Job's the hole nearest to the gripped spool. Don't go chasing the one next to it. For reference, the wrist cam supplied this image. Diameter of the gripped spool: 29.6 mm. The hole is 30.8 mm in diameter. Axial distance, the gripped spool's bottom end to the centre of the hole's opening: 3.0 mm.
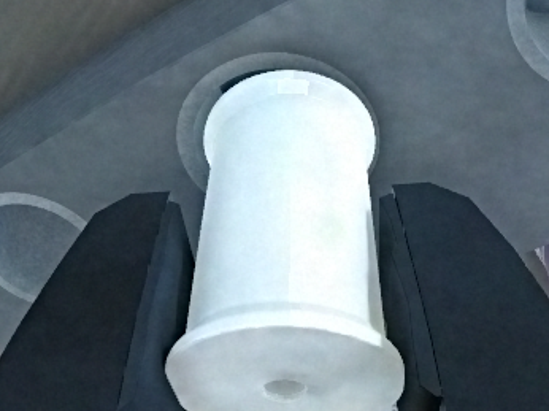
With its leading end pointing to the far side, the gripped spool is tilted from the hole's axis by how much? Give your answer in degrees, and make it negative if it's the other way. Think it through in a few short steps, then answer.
If it were straight, the gripped spool would be seen about 34° from end-on
It's seen about 39° from end-on
Its back end leans 39 - 34 = 5° to the far side, so its leading end points to the near side
Final answer: -5
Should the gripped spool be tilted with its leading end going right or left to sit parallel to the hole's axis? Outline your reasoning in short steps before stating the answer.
Leading end at [289, 141]
30 mm back along its center line: [286, 277]
If it were straight, that would be at [281, 265]
The difference has a component of 6.5 px right
At about 7.27 px/mm, that's 6.5 / 7.27 = 0.9 mm
Its back end leans asin(0.9 / 30) = 2° that way, so its leading end points left
Final answer: Right
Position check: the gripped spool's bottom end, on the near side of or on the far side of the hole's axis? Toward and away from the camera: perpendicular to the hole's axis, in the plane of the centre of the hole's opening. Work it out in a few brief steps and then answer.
Leading end at [289, 141], hole at [277, 144]
Gap along the axis ≈ 3.0 mm
Pushed straight in, it lands at [290, 131]
Its miss has a component of 13.9 px to the near side
Scale that way ≈ 4.61 px/mm
Offset = 13.9 / 4.61 = 3.0 mm
Final answer: Near side
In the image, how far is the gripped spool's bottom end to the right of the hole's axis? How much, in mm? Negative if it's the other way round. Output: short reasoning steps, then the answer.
Leading end at [289, 141], hole at [277, 144]
Gap along the axis ≈ 3.0 mm
Pushed straight in, it lands at [290, 131]
Its miss has a component of 11.6 px right
Scale that way ≈ 5.57 px/mm
Offset = 11.6 / 5.57 = 2.1 mm
Final answer: +2.1
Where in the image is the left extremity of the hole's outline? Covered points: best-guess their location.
[192, 137]
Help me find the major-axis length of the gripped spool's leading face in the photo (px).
169
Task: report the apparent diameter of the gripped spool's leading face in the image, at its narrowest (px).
132
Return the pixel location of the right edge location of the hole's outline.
[361, 151]
